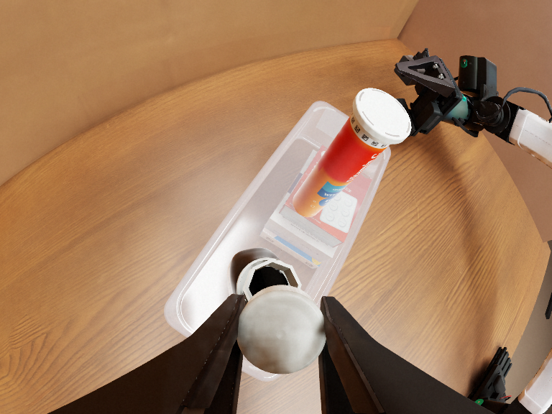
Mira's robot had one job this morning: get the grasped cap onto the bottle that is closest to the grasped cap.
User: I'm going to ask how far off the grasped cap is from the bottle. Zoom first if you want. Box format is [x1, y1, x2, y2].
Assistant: [150, 194, 370, 414]
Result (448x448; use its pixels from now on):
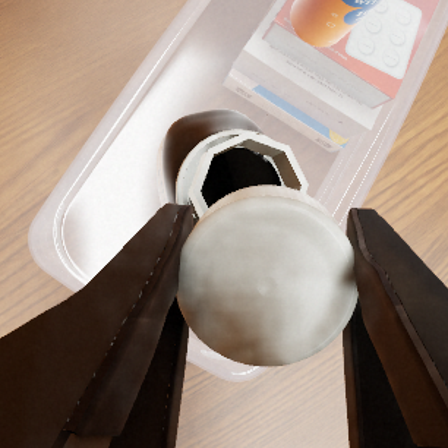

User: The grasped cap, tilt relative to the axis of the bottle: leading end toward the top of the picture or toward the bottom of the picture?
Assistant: up

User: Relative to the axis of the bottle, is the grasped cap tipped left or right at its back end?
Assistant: left

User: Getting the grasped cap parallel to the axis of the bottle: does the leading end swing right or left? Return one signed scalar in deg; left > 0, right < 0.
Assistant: 13

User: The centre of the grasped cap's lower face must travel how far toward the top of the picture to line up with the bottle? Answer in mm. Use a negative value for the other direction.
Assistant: 14.8

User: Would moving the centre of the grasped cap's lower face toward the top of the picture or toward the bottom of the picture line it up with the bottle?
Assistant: up
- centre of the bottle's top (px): (252, 188)
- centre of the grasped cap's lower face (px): (267, 264)
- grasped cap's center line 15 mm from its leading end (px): (267, 285)
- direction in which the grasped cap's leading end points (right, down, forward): [0.02, 0.21, 0.98]

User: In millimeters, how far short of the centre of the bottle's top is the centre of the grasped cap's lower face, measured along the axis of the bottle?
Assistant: Can't tell exactly from nearly end-on: probably 6 to 18 mm. A side view would settle it.
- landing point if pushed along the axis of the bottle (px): (252, 258)
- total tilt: 15 deg
